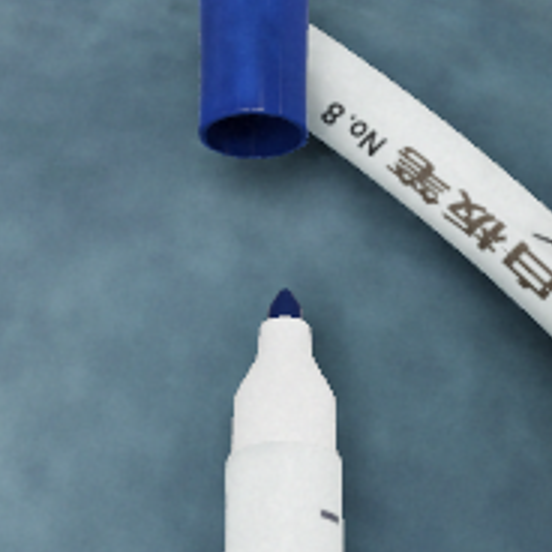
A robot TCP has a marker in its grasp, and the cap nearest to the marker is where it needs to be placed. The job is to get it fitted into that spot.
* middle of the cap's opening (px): (253, 136)
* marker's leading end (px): (285, 291)
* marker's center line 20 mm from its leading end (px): (284, 419)
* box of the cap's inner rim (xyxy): [204, 114, 302, 156]
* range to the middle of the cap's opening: 15.1 cm
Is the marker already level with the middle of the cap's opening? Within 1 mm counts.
no
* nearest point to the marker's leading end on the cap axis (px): (252, 286)
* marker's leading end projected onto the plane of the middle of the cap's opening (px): (285, 143)
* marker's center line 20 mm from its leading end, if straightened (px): (284, 428)
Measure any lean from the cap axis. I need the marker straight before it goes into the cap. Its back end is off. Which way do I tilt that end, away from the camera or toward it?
Away from the camera.
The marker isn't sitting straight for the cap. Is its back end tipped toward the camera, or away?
Toward
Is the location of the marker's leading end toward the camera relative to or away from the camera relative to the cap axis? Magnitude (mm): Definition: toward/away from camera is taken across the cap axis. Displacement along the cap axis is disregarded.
away, 2.1 mm
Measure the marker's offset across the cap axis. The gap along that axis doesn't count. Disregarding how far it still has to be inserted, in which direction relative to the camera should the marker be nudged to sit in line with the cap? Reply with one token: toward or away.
toward
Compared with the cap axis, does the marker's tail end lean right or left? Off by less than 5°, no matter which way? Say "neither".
neither
